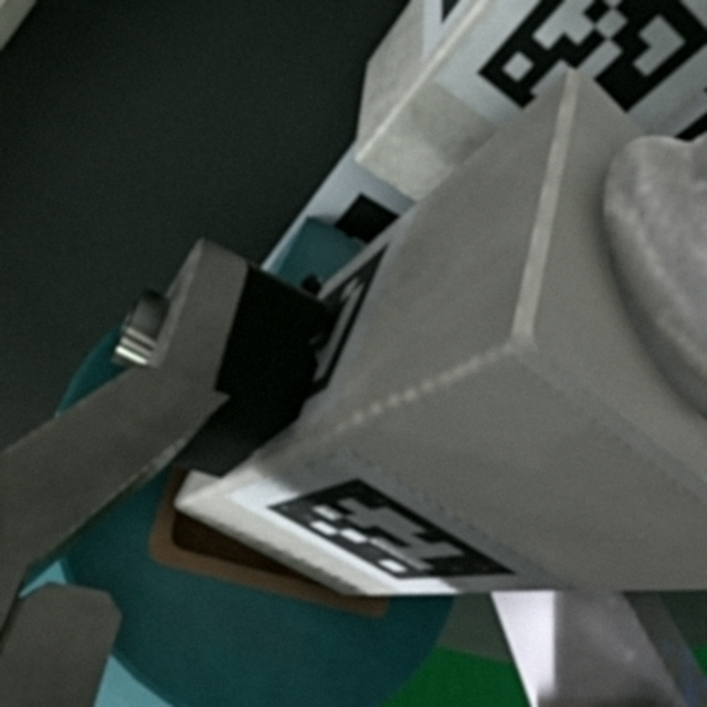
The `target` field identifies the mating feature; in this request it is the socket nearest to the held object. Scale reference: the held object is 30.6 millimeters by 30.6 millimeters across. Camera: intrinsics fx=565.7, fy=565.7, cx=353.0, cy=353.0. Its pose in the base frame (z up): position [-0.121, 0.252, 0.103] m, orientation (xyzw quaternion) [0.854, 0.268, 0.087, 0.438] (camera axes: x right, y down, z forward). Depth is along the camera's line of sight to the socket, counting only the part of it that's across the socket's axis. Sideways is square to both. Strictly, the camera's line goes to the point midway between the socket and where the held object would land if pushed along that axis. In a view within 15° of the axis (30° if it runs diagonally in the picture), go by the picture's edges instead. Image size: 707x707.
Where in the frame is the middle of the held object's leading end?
x=301, y=462
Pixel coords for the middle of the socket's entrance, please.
x=296, y=468
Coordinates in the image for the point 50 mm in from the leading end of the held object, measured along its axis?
x=555, y=357
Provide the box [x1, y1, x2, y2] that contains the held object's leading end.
[171, 339, 399, 596]
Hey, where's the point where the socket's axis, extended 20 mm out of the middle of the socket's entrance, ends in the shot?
x=361, y=422
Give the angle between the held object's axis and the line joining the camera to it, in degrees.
29°
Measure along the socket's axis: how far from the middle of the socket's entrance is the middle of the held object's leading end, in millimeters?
5.2 mm
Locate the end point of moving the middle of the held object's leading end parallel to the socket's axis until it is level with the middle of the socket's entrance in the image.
x=286, y=473
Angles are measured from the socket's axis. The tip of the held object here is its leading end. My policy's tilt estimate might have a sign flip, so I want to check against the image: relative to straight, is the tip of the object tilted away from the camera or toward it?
The tip is tilted away from the camera.
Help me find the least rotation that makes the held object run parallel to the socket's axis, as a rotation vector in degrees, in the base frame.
[-9, 0, 1]
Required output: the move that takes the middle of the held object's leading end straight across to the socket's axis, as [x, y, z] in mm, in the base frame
[1.7, 0.0, -1.4]
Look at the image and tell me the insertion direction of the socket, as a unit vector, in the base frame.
[0.00, -1.00, 0.00]
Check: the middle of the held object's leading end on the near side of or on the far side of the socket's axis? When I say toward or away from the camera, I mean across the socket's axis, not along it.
near side
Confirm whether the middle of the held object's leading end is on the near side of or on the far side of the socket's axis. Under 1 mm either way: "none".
near side
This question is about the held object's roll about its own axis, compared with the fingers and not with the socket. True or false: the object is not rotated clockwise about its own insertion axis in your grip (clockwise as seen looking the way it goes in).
False
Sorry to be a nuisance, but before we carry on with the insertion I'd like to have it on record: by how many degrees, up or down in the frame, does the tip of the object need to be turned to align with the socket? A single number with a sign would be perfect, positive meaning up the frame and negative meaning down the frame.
-7°
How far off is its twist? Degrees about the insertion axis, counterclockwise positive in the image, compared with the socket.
-10
